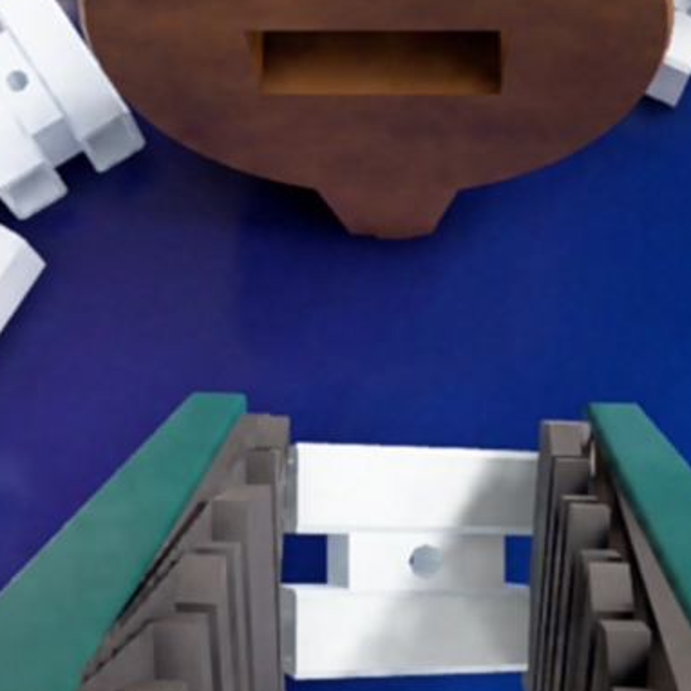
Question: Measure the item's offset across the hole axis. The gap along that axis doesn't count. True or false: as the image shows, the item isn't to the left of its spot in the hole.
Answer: True

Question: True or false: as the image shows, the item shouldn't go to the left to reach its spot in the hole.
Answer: False

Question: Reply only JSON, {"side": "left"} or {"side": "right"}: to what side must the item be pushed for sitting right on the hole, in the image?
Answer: {"side": "left"}

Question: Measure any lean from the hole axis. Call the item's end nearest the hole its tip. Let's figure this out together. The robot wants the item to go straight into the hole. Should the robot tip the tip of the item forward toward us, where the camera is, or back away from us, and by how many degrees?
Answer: Back away from us, 8 degrees.
